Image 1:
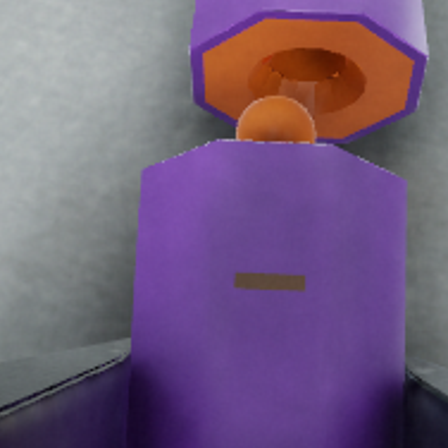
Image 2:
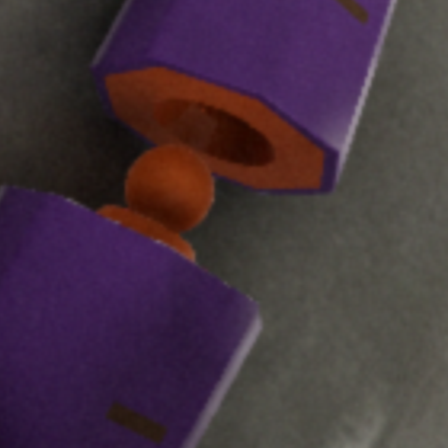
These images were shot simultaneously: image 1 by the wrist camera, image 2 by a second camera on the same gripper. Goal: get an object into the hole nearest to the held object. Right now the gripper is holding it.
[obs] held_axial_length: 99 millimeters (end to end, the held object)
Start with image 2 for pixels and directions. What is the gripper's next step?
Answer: Swing the object's tail end 3° right and 4° toward the camera, pivoting on its leading end. Move the object 2 mm right and 5 mm away from the camera. Then guide it straight in.
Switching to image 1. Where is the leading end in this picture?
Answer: [277, 100]
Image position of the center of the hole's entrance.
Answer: [307, 82]
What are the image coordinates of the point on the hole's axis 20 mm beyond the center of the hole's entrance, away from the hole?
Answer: [305, 202]
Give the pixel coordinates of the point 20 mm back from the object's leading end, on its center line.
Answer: [272, 231]
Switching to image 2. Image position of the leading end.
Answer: [189, 151]
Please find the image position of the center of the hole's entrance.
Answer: [214, 132]
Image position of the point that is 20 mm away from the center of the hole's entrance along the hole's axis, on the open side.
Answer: [151, 269]
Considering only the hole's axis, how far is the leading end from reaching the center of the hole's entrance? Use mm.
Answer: 5 mm
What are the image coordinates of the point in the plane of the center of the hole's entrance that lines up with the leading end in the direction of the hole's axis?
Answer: [206, 114]
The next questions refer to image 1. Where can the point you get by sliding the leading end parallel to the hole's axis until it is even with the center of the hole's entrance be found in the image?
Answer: [278, 69]
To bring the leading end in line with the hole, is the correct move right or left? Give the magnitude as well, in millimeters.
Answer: 4 mm right
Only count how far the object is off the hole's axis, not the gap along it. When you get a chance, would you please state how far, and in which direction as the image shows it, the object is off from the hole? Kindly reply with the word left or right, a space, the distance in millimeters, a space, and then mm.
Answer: left 4 mm
